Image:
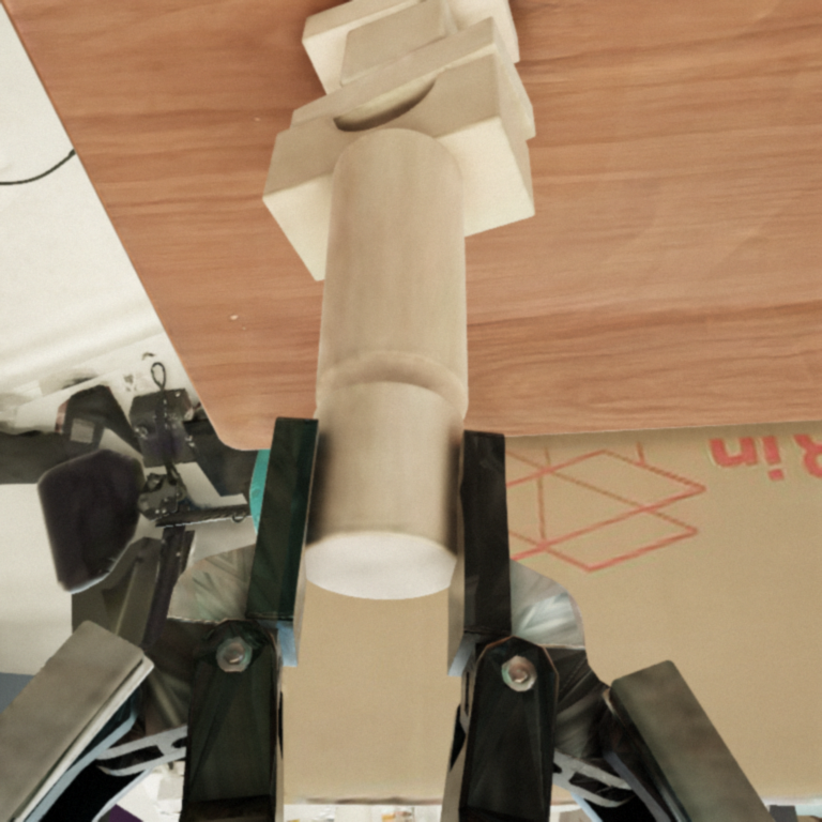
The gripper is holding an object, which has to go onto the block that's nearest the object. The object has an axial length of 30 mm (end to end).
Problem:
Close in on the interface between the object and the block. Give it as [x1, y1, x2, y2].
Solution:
[190, 270, 620, 700]
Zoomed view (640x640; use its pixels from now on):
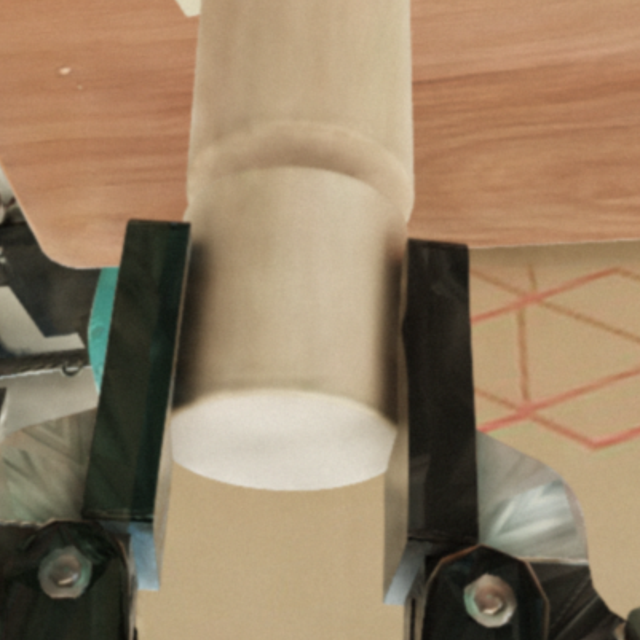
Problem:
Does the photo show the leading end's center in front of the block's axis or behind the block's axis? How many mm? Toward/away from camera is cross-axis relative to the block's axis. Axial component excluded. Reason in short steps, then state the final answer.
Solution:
Leading end at (295, 228), block at (299, 201)
Gap along the axis ≈ 9.7 mm
Pushed straight on, it lands at (299, 172)
Its miss has a component of 29.2 px toward the viewer
Scale that way ≈ 4.78 px/mm
Offset = 29.2 / 4.78 = 6.1 mm
So: in front, 6.1 mm
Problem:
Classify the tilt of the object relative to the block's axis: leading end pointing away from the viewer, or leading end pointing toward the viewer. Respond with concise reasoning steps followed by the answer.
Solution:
Leading end at (295, 228)
30 mm back along its center line: (281, 446)
If it were straight, that would be at (282, 435)
The difference has a component of 11.9 px away from the viewer
At about 4.28 px/mm, that's 11.9 / 4.28 = 2.8 mm
Its tail end leans asin(2.8 / 30) = 5° that way, so its leading end points toward the viewer
So: toward
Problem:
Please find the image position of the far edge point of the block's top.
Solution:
(295, 269)
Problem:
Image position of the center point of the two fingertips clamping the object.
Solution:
(293, 271)
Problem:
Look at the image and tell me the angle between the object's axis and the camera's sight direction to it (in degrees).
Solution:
57°
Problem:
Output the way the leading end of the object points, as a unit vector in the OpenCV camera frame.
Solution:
[0.04, -0.83, 0.56]
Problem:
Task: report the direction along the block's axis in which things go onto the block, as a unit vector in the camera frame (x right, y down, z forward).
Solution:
[0.03, -0.77, 0.63]
